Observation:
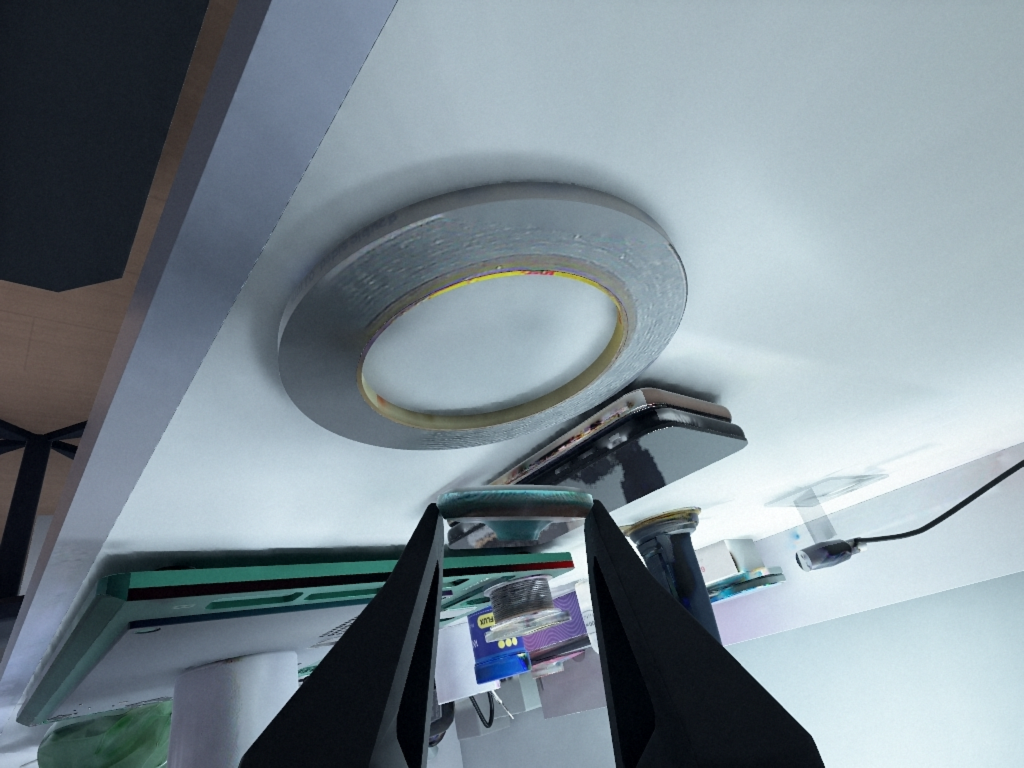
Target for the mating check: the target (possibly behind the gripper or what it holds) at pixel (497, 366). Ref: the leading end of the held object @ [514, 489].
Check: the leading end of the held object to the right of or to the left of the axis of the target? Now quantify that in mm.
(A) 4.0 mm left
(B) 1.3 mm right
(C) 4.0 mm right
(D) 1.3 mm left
A
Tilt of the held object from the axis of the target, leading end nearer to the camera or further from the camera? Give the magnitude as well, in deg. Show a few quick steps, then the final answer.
If it were straight, the held object would be seen about 72° from end-on
It's seen about 85° from end-on
Its tail end leans 85 - 72 = 13° further from the camera, so its leading end points nearer to the camera
Answer: nearer, 13 degrees
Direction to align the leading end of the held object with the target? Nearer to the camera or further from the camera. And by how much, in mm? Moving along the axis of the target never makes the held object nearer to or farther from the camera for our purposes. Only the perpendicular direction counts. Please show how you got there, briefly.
Leading end at [514, 489], target at [497, 366]
Gap along the axis ≈ 35.2 mm
Pushed straight in, it lands at [488, 384]
Its miss has a component of 15.1 px further from the camera
Scale that way ≈ 1.65 px/mm
Offset = 15.1 / 1.65 = 9.2 mm
Answer: nearer, 9.2 mm
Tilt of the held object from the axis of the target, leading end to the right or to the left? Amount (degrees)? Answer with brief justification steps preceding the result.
Leading end at [514, 489]
10 mm back along its center line: [514, 525]
If it were straight, that would be at [523, 523]
The difference has a component of 8.8 px to the left
At about 3.63 px/mm, that's 8.8 / 3.63 = 2.4 mm
Its tail end leans asin(2.4 / 10) = 14° that way, so its leading end points to the right
Answer: right, 14 degrees
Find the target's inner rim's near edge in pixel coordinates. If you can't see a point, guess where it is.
[477, 280]
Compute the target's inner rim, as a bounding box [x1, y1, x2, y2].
[362, 275, 623, 429]
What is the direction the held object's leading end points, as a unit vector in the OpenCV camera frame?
[-0.01, -0.96, 0.28]
